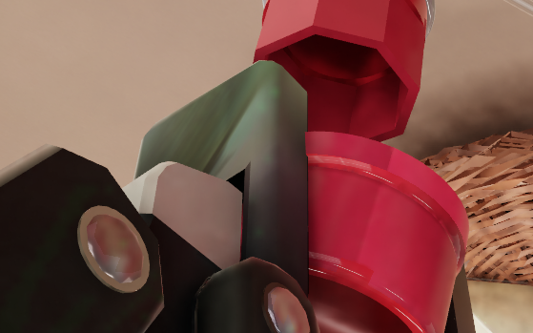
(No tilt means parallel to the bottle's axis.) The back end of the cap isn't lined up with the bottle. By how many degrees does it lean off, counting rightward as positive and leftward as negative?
-7.8°
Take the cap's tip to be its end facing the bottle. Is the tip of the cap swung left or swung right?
It's swung right.
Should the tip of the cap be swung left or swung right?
It should be swung left.
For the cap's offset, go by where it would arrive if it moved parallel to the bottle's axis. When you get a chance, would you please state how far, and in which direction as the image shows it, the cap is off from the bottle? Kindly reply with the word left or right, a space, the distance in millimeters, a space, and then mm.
right 5.5 mm
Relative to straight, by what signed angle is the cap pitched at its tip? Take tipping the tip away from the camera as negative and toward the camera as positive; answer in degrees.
+4.0°
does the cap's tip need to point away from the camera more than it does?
yes
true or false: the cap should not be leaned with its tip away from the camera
false
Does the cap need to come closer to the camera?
Yes.
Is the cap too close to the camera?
No.
